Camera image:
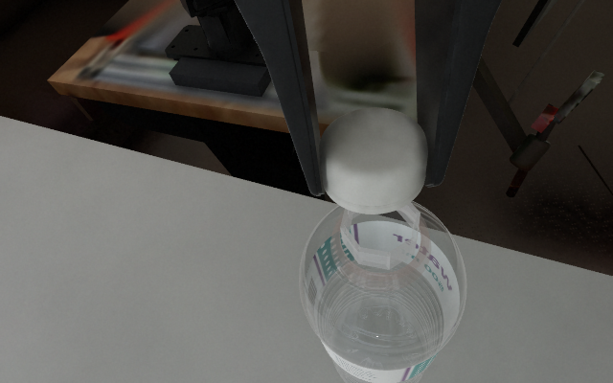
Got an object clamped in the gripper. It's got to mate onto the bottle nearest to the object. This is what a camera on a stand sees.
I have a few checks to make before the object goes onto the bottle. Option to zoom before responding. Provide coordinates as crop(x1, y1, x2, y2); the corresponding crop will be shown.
crop(310, 70, 520, 280)
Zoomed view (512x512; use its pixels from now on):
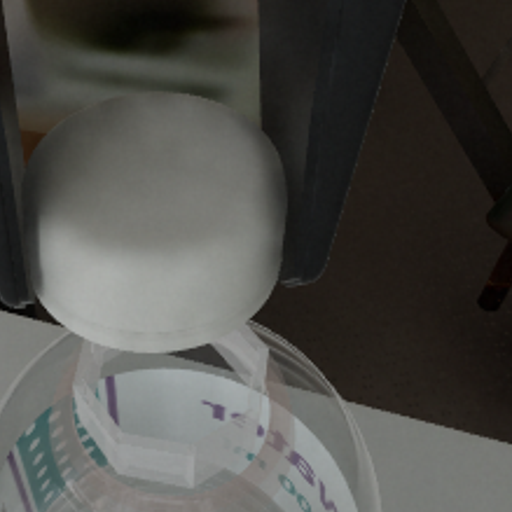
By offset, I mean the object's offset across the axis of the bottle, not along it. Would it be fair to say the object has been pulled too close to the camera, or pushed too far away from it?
pushed
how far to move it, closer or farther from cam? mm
closer, 9 mm
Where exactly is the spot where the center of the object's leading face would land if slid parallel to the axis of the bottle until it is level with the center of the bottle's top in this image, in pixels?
(151, 305)
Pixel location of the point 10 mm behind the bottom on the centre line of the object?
(150, 187)
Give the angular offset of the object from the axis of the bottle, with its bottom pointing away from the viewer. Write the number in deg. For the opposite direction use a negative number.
-4
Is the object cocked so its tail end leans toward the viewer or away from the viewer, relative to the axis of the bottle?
Away
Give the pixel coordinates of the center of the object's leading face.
(150, 249)
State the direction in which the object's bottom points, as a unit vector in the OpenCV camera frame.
[0.14, 0.61, 0.78]
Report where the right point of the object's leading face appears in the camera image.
(281, 248)
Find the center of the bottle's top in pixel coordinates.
(169, 366)
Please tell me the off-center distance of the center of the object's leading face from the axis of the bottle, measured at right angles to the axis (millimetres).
9 mm
